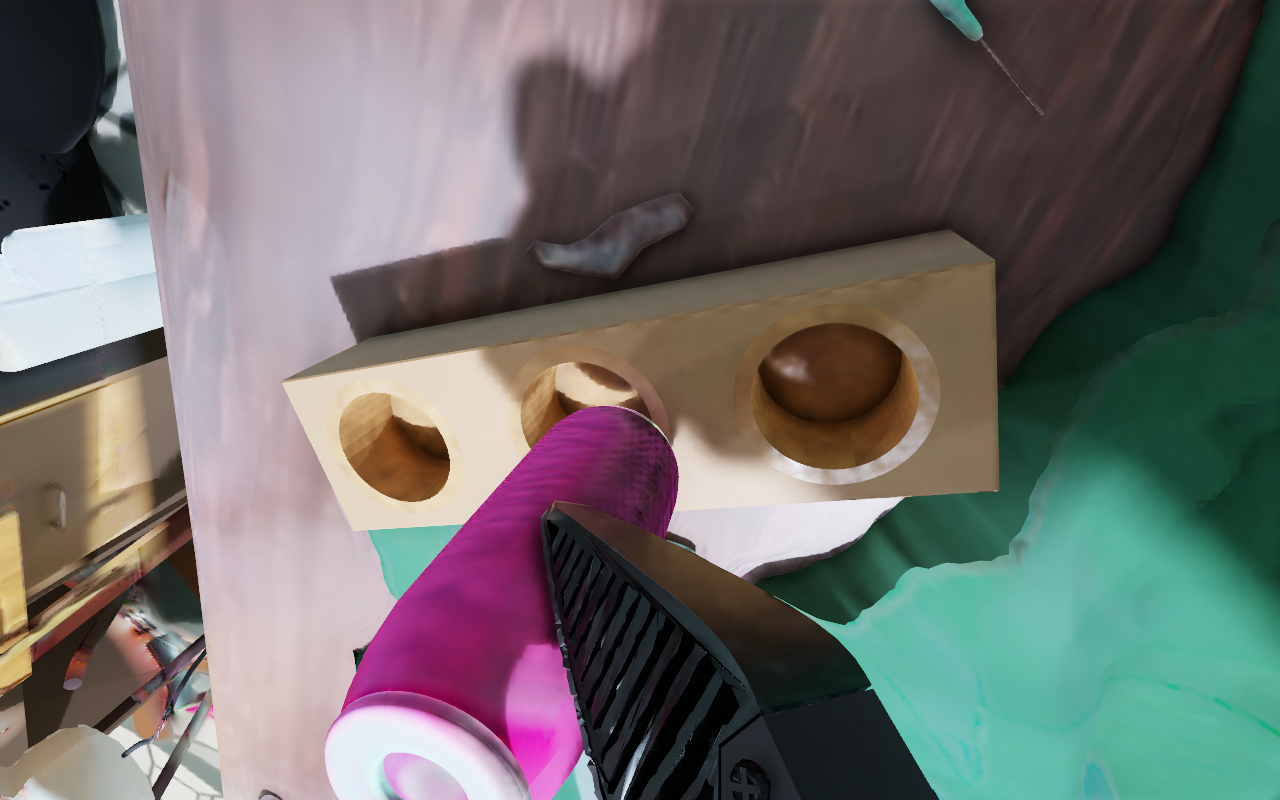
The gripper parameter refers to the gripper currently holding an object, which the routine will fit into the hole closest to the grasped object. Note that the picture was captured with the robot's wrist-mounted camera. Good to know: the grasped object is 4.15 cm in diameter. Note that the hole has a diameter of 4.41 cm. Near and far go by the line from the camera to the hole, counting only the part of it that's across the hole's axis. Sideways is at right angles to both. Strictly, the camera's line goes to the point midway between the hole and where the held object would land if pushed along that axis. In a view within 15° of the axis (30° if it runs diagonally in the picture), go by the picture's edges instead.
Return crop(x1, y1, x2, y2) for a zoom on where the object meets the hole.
crop(300, 100, 1000, 800)
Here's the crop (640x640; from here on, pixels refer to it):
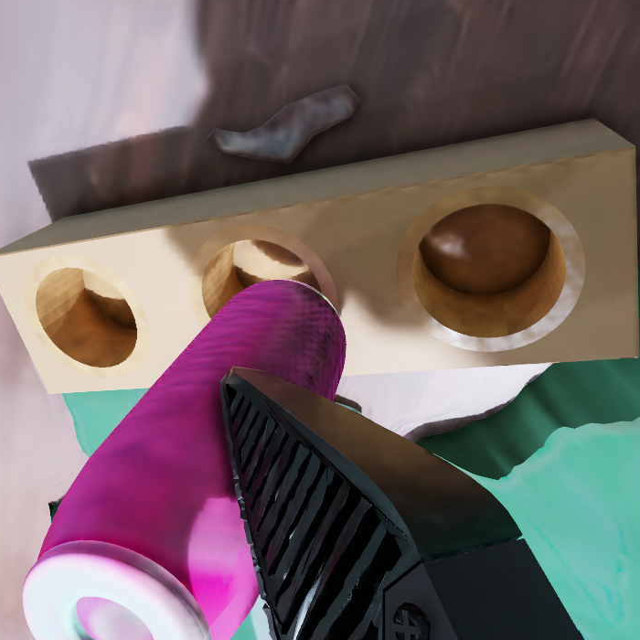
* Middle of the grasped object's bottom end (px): (288, 331)
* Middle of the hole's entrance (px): (261, 299)
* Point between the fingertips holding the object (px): (184, 427)
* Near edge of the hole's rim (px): (290, 251)
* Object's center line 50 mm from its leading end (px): (234, 421)
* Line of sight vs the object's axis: 29.9°
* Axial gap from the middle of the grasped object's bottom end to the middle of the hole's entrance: 11.4 mm
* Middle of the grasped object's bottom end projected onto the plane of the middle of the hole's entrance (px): (297, 314)
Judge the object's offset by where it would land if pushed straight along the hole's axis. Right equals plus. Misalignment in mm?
13.3 mm
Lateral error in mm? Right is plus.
13.3 mm
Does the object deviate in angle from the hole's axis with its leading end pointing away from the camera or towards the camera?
Away
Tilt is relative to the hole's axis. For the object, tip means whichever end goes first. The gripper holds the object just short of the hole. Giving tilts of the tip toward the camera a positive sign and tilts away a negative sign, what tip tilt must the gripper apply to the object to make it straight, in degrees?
+4.5°
